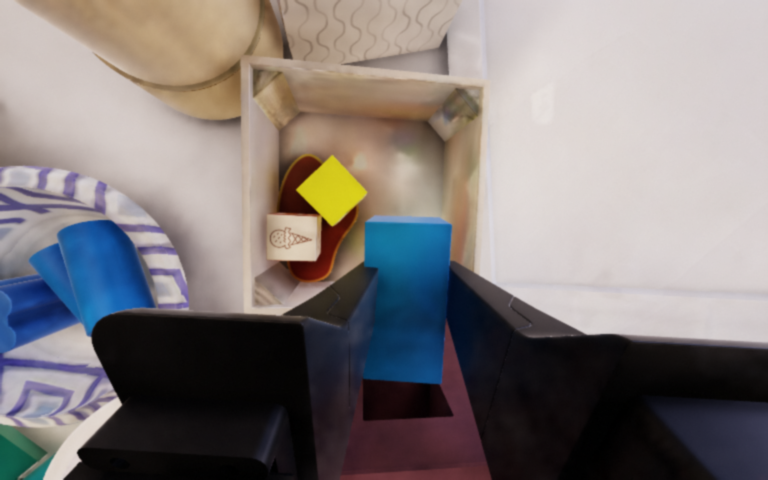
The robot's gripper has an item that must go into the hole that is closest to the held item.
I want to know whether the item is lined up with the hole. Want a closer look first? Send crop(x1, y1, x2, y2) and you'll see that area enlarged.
crop(270, 150, 580, 460)
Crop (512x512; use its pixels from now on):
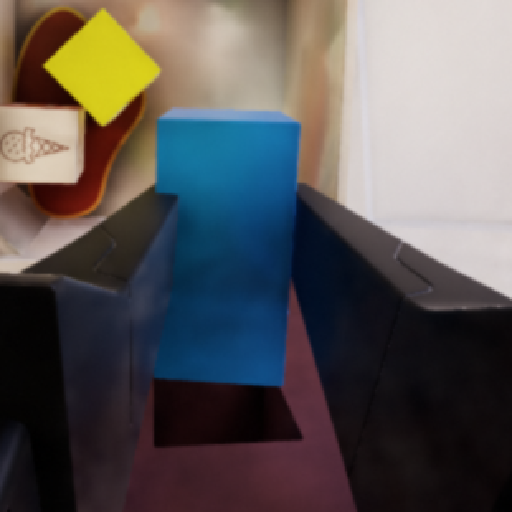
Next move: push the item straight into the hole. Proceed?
No. Swing the item's tail end 4° farther from the camera, pivoting on its leading end. Turn it 9° counterclockwise, as seen from its tail end. Then slide it straight in.
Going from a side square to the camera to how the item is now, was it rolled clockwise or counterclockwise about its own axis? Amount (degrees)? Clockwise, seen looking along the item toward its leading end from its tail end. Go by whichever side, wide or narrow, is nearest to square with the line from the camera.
counterclockwise, 1°
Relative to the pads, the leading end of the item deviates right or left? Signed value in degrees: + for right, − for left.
1
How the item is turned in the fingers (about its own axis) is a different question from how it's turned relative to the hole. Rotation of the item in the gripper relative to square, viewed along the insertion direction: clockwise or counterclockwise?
Clockwise
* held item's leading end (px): (218, 344)
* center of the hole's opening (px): (218, 394)
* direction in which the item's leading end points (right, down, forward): [-0.02, 0.99, 0.17]
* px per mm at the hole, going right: 3.8
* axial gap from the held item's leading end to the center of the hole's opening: 14.5 mm
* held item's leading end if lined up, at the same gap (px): (219, 341)
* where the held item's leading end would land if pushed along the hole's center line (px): (216, 398)
